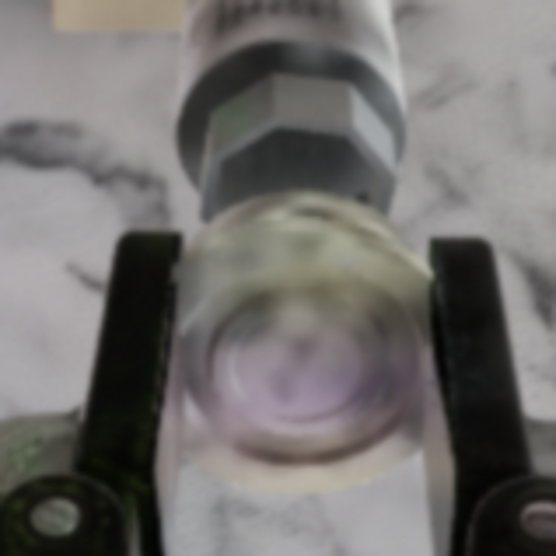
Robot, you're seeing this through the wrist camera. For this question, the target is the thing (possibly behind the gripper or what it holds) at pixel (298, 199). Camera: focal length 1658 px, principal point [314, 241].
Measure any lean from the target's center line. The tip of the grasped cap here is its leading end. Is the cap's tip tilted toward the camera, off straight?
No.
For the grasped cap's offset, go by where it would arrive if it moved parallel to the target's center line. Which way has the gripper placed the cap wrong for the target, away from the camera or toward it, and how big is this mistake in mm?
Away from the camera, 2.6 mm.
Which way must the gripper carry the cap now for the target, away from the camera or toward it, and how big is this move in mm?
Toward the camera, 2.6 mm.
